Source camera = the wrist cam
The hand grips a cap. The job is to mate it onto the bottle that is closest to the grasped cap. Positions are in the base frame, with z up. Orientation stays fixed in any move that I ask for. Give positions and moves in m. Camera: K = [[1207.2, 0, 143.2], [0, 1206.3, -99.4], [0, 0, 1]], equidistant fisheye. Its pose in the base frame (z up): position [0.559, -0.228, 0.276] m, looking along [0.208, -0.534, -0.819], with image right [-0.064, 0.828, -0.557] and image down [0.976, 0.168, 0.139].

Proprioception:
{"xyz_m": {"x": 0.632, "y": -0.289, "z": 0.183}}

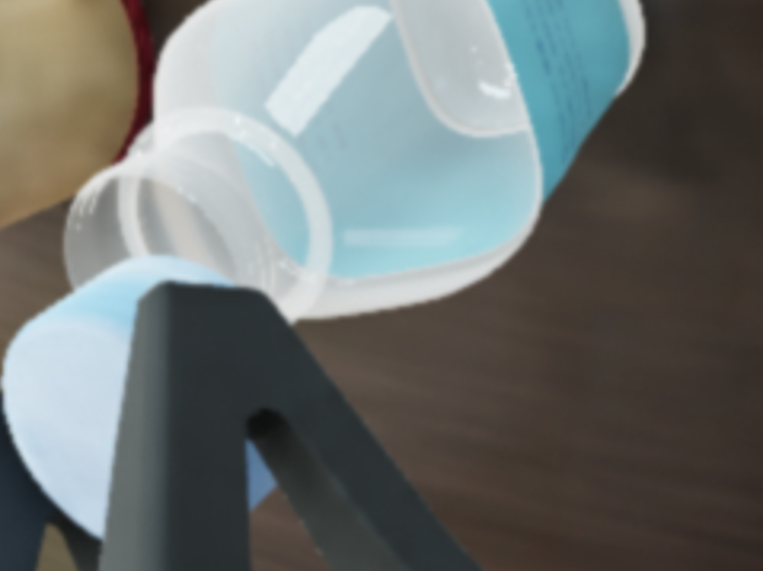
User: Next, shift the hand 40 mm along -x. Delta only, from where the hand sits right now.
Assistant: {"x": -0.040, "y": 0.000, "z": 0.000}
